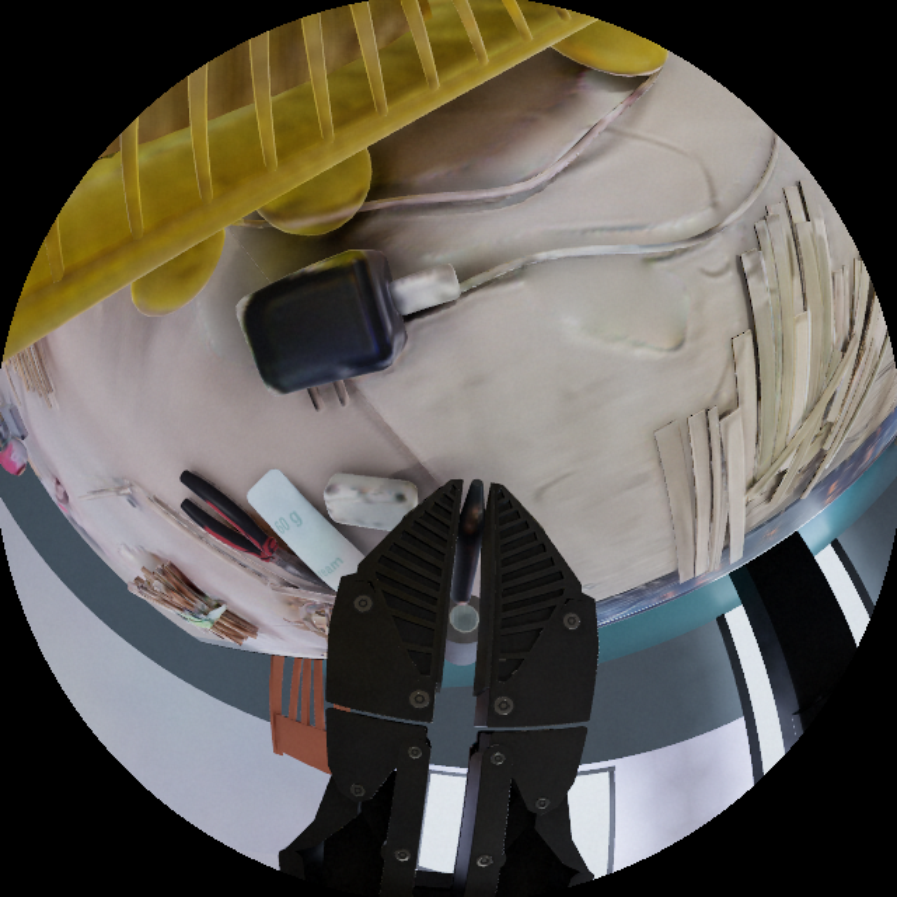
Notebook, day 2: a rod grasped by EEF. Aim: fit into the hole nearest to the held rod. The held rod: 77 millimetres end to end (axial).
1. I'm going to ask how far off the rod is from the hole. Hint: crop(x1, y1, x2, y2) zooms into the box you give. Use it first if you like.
crop(380, 500, 530, 650)
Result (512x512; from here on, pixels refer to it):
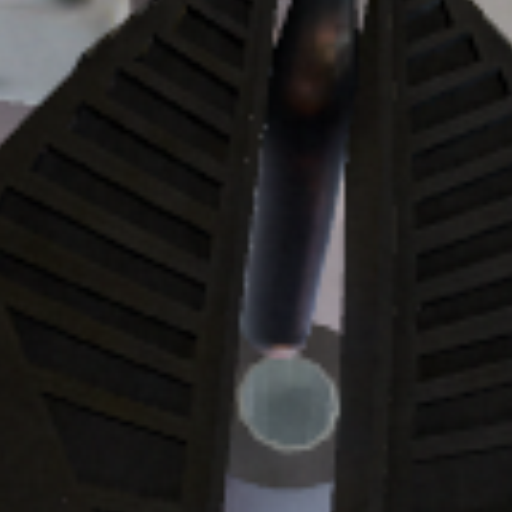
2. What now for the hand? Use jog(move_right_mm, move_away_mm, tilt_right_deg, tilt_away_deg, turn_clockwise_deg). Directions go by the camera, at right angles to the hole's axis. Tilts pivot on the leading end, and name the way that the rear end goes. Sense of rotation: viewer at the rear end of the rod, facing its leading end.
jog(2.9, -2.1, -3, -1, 0)
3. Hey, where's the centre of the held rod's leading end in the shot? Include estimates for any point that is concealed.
(274, 329)
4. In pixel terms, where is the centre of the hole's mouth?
(288, 401)
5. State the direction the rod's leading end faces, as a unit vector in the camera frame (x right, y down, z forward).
[-0.05, 0.82, 0.56]
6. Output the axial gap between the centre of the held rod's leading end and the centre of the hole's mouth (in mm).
21.6
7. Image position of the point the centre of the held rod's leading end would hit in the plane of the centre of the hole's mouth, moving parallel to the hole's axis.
(271, 389)
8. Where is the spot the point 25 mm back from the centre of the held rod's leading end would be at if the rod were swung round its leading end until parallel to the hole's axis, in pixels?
(277, 239)
